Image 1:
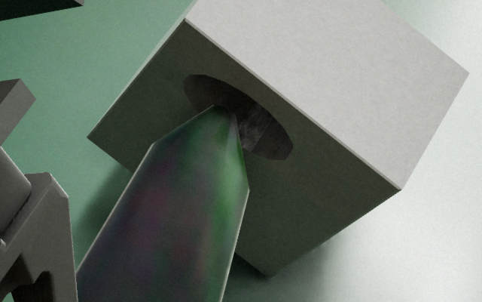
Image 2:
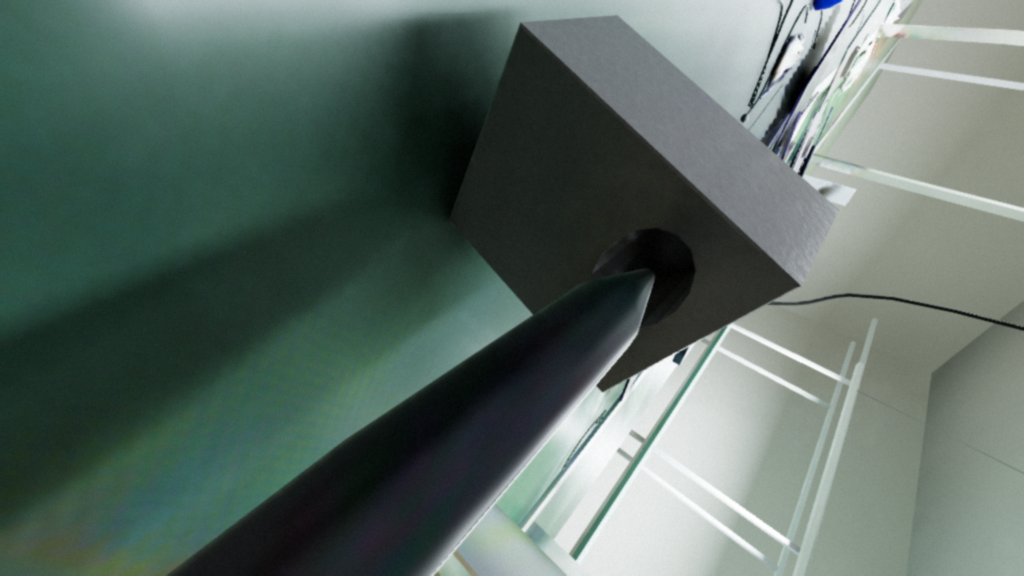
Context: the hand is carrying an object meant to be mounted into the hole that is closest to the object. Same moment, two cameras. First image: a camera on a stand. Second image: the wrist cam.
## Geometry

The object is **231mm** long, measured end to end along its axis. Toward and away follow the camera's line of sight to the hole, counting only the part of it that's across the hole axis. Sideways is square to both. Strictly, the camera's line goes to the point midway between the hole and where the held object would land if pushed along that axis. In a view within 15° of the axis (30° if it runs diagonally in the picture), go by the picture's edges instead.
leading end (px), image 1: [223, 111]
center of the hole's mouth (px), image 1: [238, 117]
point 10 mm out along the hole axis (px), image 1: [221, 141]
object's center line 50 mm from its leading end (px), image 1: [163, 257]
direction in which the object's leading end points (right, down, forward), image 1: [0.33, -0.81, 0.48]
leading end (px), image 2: [644, 278]
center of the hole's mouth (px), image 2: [636, 282]
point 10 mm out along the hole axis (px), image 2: [618, 299]
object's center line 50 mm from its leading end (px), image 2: [510, 397]
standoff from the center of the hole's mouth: 1.7 mm
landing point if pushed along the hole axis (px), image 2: [647, 275]
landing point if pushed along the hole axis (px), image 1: [226, 107]
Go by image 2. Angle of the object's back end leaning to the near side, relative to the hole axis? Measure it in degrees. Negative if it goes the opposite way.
-11
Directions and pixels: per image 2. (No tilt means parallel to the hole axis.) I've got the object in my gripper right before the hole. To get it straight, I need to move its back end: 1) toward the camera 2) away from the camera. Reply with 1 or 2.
1
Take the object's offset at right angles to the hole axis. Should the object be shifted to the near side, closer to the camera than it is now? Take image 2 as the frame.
No
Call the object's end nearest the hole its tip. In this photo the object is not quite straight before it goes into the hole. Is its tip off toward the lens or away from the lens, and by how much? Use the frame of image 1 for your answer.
Toward the lens, 2°
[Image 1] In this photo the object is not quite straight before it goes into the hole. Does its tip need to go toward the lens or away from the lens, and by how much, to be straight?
Away from the lens, 2°
